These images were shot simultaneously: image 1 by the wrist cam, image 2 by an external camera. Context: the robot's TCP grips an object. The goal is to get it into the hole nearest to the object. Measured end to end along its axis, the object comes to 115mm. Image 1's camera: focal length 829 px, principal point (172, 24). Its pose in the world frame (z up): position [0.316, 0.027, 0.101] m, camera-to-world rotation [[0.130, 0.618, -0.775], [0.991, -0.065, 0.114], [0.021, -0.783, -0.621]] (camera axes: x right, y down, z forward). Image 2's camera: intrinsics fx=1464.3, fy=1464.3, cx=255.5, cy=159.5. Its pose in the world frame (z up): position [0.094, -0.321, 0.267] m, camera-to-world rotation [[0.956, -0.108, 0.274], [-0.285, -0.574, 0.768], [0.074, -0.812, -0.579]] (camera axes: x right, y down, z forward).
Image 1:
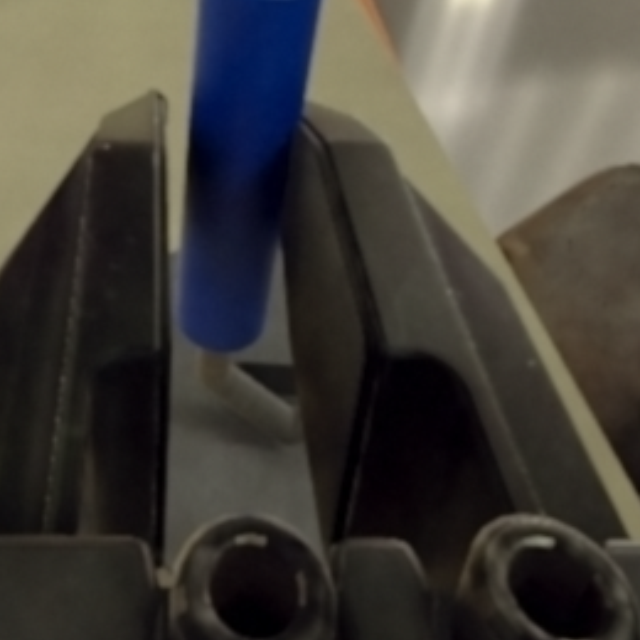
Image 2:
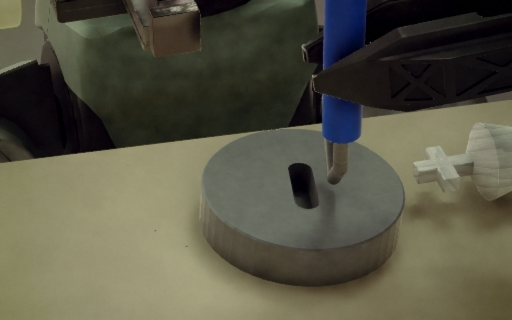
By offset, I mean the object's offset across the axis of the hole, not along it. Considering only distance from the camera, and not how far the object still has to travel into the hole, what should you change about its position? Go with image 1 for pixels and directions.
Move it farther from the camera

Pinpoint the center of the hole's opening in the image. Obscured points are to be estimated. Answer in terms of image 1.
(301, 388)

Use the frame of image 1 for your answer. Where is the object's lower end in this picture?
(287, 437)

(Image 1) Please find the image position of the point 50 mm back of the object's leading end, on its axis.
(337, 215)

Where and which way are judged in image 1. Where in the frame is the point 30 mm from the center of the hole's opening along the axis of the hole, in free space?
(325, 285)

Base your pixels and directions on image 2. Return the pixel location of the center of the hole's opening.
(303, 185)

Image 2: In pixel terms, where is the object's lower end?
(333, 183)

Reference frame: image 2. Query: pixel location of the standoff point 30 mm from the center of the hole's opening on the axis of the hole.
(311, 113)

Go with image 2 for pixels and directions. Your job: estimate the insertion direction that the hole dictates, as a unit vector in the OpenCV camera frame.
[-0.07, 0.81, 0.58]

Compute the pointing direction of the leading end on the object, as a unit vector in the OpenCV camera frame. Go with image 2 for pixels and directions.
[0.01, 0.82, 0.57]

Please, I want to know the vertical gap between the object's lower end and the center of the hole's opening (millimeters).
3.2 mm

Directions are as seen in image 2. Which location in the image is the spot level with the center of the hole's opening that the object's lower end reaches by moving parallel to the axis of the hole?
(332, 190)

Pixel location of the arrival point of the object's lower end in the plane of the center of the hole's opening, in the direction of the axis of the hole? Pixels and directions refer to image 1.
(285, 446)

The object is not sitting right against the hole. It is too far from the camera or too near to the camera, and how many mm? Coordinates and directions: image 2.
Too near to the camera, by 1.0 mm.
